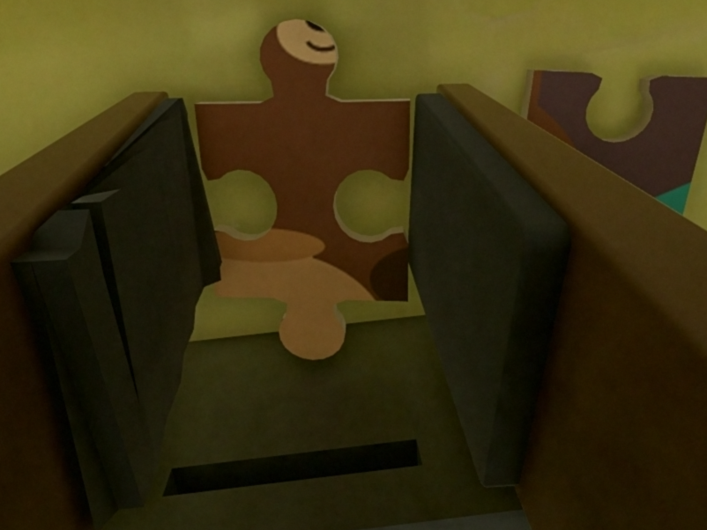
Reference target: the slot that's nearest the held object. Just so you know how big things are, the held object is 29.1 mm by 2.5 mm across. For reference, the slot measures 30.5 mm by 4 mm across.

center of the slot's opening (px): [294, 466]
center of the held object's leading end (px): [314, 354]
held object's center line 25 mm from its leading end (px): [306, 203]
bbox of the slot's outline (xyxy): [162, 439, 422, 496]
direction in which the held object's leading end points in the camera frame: [0.03, 0.96, 0.27]
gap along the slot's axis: 0.17 cm
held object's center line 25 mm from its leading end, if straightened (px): [294, 205]
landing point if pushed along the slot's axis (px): [315, 363]
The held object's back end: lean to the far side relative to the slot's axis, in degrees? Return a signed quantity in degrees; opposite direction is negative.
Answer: 1
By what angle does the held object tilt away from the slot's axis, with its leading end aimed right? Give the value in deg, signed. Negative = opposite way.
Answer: -4
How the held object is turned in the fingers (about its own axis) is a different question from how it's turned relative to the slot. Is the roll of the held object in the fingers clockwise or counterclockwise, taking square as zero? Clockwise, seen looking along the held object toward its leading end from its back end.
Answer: clockwise
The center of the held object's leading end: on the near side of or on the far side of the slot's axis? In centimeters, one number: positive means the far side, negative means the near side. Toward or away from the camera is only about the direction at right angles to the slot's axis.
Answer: 1.88
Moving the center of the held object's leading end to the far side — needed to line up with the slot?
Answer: no
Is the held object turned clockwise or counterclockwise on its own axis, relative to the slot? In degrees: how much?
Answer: clockwise, 9°
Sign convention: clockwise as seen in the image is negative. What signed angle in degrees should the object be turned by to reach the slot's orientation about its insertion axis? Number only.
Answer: 9
